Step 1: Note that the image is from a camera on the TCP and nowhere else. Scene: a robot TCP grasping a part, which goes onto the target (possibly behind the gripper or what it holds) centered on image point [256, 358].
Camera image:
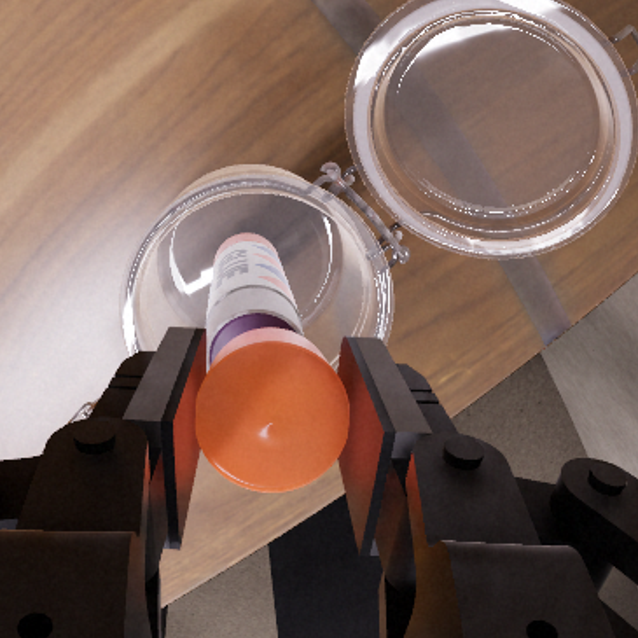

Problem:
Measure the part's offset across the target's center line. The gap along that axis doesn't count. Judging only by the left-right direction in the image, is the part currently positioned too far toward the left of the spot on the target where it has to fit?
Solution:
No
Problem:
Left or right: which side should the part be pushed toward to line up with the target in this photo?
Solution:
left
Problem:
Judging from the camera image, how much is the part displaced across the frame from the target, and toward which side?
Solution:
2.0 mm toward the right
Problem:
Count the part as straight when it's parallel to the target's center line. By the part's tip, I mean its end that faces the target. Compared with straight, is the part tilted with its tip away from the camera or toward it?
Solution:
It's tilted with its tip away from the camera.
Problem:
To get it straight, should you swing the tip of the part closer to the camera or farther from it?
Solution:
closer
